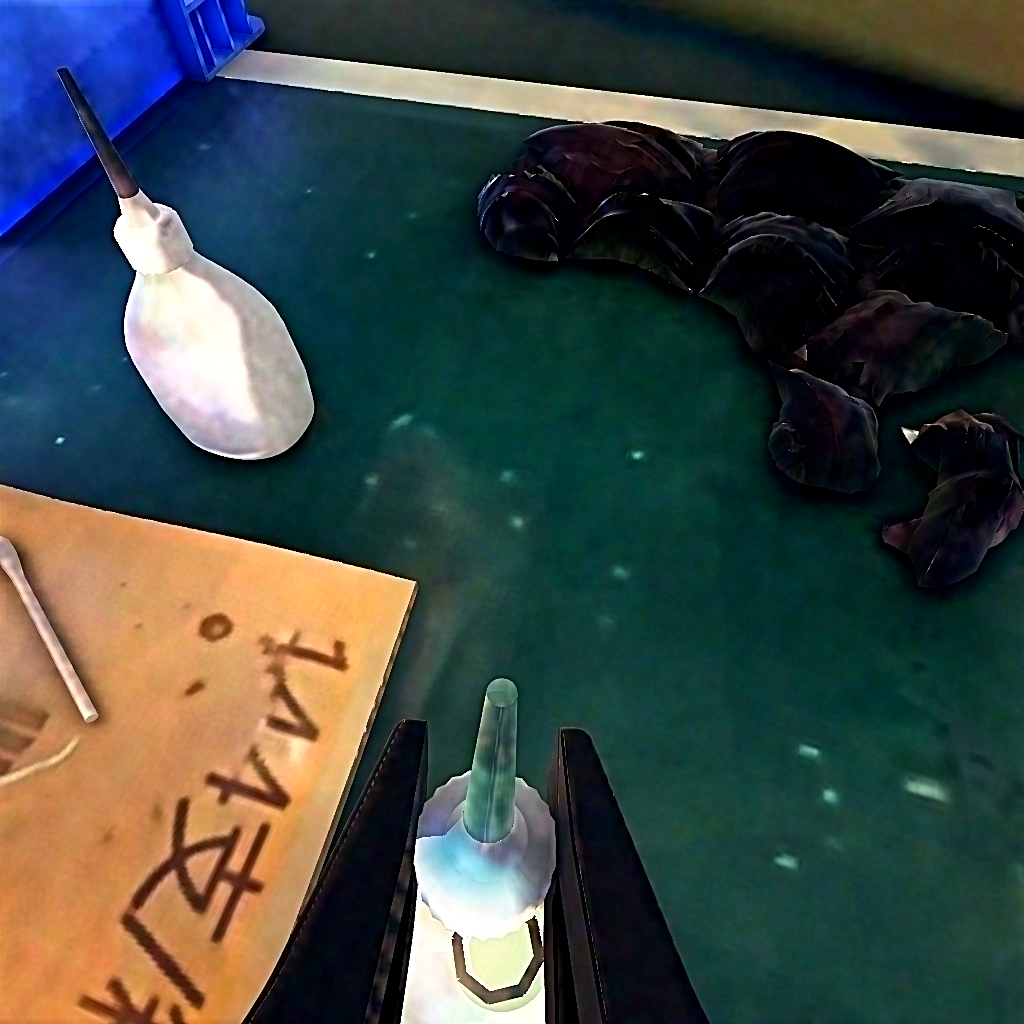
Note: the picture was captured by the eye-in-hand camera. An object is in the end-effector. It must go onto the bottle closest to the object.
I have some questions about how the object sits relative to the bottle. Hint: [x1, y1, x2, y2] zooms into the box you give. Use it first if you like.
[260, 574, 710, 1024]
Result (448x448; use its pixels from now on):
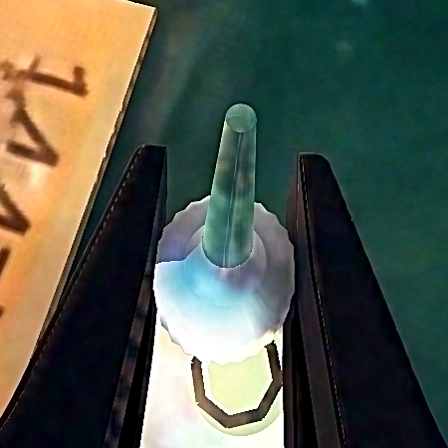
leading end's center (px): [222, 288]
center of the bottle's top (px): [236, 372]
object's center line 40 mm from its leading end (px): [236, 154]
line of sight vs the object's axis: 14 deg
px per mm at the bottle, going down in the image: 8.9
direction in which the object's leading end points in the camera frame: [-0.06, 0.63, 0.77]
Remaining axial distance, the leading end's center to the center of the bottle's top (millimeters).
Can't tell exactly from nearly end-on: roughly 10 to 23 mm. A side view would help.
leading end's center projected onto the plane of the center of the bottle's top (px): [231, 303]
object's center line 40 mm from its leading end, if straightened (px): [176, 215]
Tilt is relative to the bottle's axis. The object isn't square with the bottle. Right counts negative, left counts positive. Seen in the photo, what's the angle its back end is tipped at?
-6°
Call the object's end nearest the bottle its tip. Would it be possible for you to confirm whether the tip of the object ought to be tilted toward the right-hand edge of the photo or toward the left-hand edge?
It ought to be tilted toward the right-hand edge.
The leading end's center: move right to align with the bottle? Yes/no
yes
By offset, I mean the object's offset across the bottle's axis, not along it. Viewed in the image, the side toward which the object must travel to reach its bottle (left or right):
Right
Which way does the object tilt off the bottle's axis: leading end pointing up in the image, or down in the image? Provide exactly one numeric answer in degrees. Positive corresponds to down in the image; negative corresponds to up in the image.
7
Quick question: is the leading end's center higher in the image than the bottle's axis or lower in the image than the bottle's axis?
higher
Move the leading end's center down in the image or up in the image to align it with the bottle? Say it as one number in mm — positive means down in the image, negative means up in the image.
8.2
